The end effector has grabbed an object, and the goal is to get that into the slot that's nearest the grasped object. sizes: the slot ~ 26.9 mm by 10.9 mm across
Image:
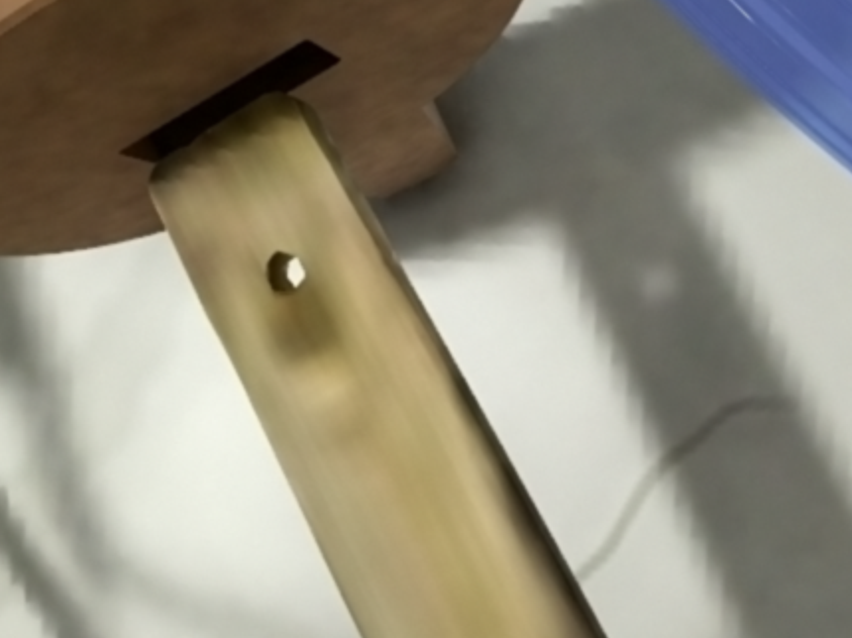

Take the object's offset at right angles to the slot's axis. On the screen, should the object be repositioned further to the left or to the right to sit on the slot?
It should be repositioned further to the right.
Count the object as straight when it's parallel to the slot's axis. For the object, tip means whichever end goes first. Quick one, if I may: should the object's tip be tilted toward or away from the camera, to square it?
Away
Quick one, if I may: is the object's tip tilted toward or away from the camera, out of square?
Toward
